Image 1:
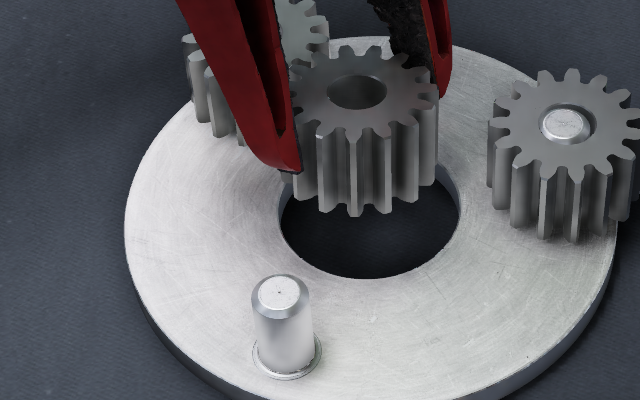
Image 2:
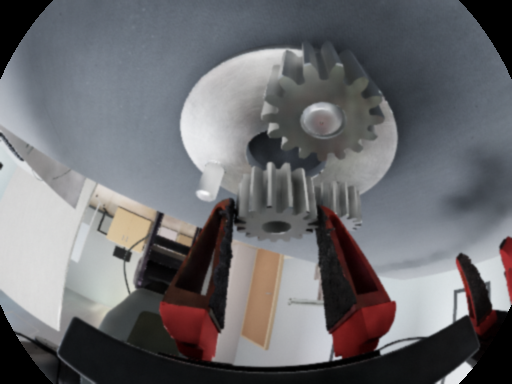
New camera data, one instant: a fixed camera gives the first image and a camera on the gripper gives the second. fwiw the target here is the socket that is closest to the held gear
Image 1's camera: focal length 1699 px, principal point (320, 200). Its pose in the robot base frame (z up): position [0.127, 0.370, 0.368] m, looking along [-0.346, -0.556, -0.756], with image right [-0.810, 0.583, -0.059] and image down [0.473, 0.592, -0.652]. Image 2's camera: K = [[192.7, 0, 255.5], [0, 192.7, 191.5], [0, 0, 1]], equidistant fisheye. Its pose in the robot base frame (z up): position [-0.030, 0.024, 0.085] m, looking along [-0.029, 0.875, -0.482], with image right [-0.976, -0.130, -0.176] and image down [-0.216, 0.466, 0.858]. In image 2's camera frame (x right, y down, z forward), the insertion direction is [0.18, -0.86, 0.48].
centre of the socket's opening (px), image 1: (368, 206)
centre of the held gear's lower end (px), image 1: (358, 166)
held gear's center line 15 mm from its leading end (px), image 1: (357, 122)
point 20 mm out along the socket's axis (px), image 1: (365, 158)
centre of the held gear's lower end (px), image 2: (276, 187)
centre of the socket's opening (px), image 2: (285, 159)
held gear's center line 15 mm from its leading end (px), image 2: (276, 210)
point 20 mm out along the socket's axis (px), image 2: (282, 186)
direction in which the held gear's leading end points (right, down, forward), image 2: [0.05, -0.82, 0.57]
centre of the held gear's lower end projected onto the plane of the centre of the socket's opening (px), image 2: (279, 159)
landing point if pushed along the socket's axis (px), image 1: (361, 215)

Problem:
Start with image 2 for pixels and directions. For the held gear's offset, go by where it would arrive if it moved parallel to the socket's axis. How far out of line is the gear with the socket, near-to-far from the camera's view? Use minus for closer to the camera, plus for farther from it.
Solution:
+0.9 mm

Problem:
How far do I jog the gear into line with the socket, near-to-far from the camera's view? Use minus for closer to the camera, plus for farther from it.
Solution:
-0.9 mm

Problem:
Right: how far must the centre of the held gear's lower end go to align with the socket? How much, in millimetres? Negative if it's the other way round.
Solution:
+3.7

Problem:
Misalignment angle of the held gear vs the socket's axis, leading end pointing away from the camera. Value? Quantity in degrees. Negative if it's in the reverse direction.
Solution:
+5.2

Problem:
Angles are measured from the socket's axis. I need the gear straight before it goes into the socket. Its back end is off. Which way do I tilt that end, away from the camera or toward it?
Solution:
Away from the camera.

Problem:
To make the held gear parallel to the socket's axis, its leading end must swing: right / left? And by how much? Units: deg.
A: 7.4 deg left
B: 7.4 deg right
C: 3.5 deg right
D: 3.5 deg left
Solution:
B

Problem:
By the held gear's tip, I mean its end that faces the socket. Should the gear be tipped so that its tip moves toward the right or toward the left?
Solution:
Its tip should move toward the right.
